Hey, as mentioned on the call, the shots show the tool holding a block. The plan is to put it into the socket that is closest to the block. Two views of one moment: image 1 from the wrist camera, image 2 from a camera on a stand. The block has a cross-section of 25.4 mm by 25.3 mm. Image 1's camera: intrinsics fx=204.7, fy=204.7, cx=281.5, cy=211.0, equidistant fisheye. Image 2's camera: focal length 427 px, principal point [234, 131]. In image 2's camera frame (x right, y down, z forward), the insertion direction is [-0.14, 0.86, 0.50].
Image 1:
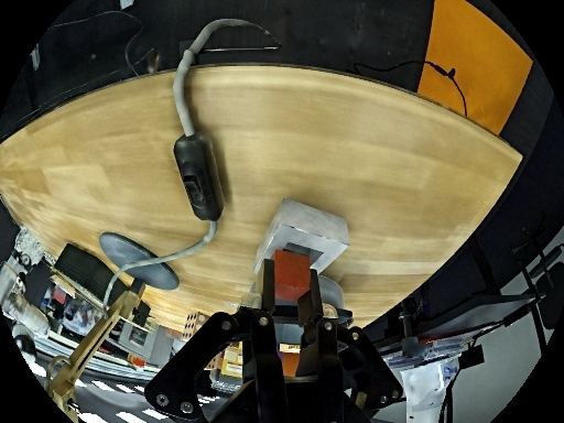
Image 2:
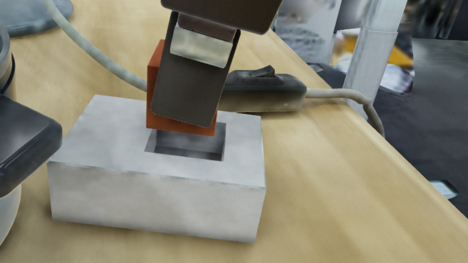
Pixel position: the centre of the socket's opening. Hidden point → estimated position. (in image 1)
[298, 257]
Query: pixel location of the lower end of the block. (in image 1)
[286, 261]
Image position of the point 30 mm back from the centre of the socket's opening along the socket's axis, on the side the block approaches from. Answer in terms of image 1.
[296, 294]
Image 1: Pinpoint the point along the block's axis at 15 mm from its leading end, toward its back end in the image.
[285, 279]
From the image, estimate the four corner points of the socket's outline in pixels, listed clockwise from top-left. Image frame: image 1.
[287, 241], [324, 252], [307, 270], [274, 261]
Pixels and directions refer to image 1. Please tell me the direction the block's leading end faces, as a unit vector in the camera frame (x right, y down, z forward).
[0.05, -0.71, 0.70]
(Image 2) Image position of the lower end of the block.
[184, 115]
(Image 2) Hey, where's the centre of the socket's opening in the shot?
[188, 136]
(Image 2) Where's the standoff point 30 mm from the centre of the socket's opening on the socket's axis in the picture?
[195, 62]
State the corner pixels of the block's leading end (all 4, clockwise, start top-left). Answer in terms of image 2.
[158, 96], [218, 104], [214, 137], [145, 128]
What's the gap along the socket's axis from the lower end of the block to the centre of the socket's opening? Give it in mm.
4 mm
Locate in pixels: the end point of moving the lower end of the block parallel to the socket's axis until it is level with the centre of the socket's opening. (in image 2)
[183, 125]
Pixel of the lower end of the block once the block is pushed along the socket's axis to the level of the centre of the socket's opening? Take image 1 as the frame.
[287, 256]
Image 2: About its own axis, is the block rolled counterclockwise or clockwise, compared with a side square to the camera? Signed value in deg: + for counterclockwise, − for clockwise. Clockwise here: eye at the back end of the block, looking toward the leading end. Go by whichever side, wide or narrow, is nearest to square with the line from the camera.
-5.0
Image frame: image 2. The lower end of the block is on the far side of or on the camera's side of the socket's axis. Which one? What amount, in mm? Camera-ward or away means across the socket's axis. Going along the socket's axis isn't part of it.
8 mm to the far side
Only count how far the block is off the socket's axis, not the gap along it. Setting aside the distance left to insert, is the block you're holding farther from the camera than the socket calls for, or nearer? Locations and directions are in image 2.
Farther
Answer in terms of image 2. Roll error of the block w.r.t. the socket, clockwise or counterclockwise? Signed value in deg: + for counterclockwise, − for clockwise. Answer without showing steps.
-0.3
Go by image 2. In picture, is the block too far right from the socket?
No
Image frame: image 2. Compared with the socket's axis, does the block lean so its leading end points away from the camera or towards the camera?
Away
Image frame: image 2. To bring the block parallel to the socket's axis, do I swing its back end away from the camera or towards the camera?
Away
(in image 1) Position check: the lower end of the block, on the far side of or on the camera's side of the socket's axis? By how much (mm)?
0 mm
